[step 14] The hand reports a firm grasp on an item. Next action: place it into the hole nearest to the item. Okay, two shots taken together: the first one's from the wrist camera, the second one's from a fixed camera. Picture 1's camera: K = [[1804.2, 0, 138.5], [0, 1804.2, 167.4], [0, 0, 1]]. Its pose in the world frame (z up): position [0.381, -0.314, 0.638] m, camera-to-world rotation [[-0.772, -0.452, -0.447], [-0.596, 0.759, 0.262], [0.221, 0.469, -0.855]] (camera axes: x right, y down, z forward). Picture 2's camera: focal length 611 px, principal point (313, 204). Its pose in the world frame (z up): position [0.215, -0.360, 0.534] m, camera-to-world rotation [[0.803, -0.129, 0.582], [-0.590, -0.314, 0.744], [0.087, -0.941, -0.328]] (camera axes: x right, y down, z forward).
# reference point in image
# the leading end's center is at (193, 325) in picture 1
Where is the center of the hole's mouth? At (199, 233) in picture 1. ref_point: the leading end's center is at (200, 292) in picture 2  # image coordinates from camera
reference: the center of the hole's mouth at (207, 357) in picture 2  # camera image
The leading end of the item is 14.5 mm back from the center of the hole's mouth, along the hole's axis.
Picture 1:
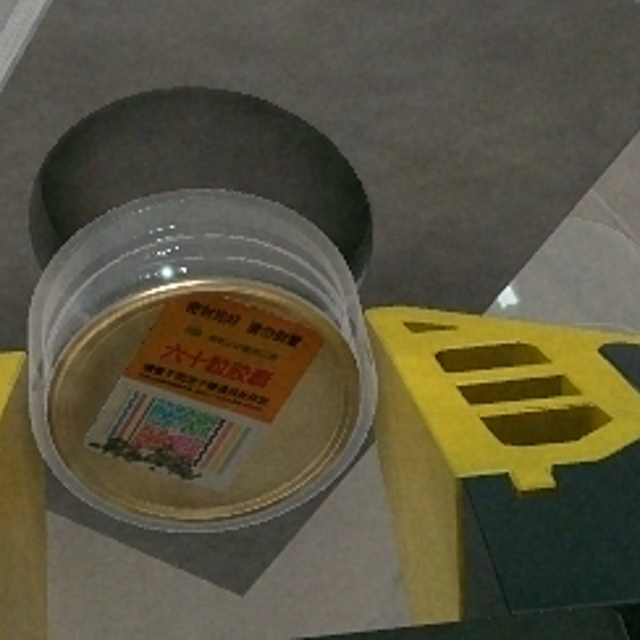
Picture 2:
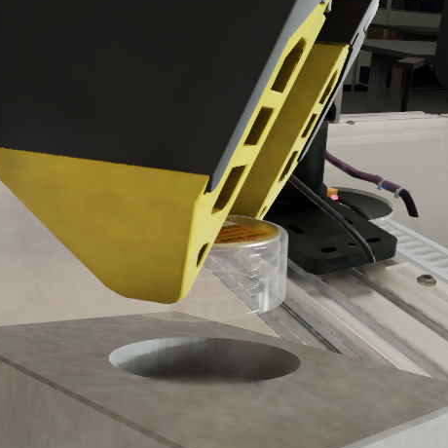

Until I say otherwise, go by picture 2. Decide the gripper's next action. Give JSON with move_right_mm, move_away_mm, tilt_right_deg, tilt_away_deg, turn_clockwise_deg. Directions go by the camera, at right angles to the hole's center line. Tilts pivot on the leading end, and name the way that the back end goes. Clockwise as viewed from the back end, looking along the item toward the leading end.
{"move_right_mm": 2.6, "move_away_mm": -0.4, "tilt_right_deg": 2, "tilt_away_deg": 10, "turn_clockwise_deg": 0}
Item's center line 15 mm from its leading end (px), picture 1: (205, 409)
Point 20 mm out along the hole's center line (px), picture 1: (184, 338)
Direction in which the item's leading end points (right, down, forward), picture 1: [-0.06, -0.54, 0.84]
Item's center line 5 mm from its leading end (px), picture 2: (201, 271)
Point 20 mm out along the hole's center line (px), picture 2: (213, 269)
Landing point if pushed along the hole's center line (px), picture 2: (195, 356)
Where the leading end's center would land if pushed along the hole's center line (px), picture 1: (203, 250)
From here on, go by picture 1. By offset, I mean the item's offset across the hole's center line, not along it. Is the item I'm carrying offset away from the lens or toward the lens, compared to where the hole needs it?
It's offset away from the lens.
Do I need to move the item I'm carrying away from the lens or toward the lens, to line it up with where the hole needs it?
I need to move it toward the lens.
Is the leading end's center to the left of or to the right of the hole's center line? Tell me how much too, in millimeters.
Right, 0.9 mm
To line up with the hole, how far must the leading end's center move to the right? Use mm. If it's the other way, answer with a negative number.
-0.9
